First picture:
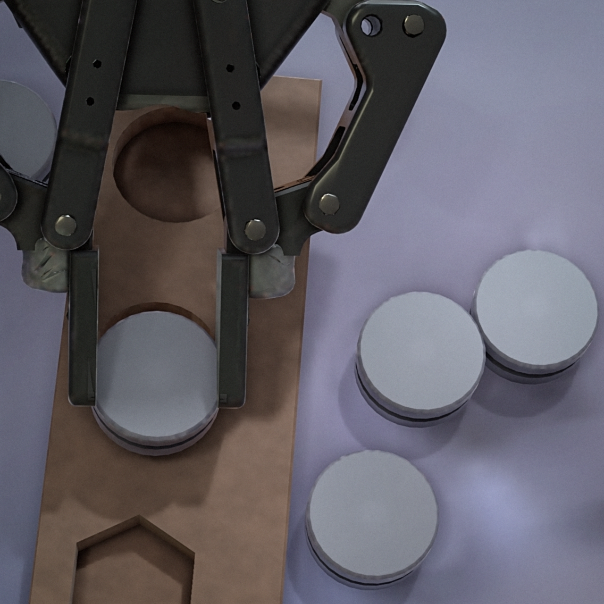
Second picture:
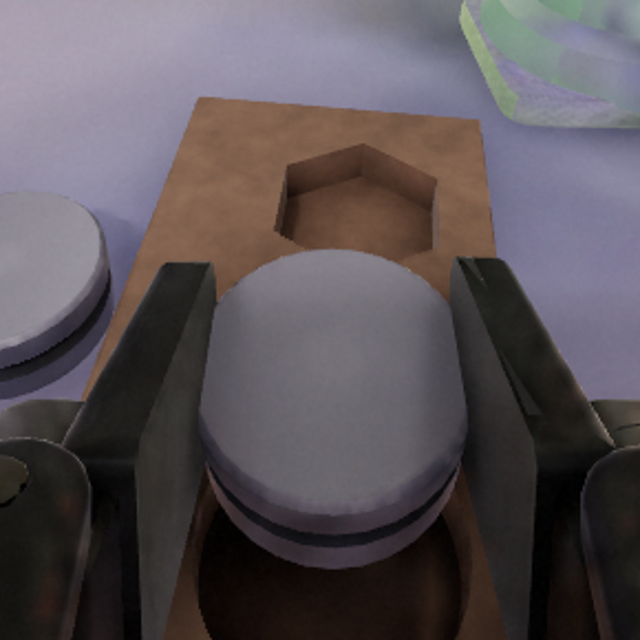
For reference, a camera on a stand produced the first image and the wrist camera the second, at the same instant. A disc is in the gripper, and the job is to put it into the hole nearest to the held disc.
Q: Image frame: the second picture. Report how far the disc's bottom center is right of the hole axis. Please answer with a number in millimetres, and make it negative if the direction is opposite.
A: -1.0

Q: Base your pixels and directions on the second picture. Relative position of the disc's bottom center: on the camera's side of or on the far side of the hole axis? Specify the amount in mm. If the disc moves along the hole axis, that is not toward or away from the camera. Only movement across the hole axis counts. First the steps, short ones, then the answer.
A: The second picture: bottom at (332, 426), hole at (332, 537)
The first picture: bottom at (155, 393), hole at (154, 364)
Let g be the gap along the axis, d the offset away from the second picture's camera, and s the offset to the right in the second picture
s ≈ -1.0 mm
In the second picture it looks 12.2 mm out along the axis: 0.37 g + 0.93 d + 0.01 s = 12.2
In the first picture it looks -7.6 mm out along the axis: 0.32 g - 0.94 d + 0.1 s = -7.6
Solving: g = 7.0 mm, d = 10.4 mm
So: 10.4 mm to the far side

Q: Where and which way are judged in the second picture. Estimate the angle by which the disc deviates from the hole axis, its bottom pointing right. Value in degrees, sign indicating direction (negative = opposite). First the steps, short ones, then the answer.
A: Bottom at (332, 426)
10 mm back along its center line: (332, 384)
If it were straight, that would be at (335, 384)
The difference has a component of 2.8 px left
At about 8.11 px/mm, that's 2.8 / 8.11 = 0.3 mm
Its rear end leans asin(0.3 / 10) = 2° that way, so its bottom points right
So: +2

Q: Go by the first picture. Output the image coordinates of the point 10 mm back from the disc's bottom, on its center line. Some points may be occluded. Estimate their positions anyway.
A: (156, 381)

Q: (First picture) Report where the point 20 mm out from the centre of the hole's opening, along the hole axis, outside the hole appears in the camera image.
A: (154, 338)

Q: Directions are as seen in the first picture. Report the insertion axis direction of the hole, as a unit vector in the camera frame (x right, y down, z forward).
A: [-0.06, 0.35, 0.93]

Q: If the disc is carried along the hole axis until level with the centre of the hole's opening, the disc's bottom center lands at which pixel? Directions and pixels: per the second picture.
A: (330, 453)

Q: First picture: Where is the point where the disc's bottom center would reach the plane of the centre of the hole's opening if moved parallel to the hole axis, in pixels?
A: (155, 402)
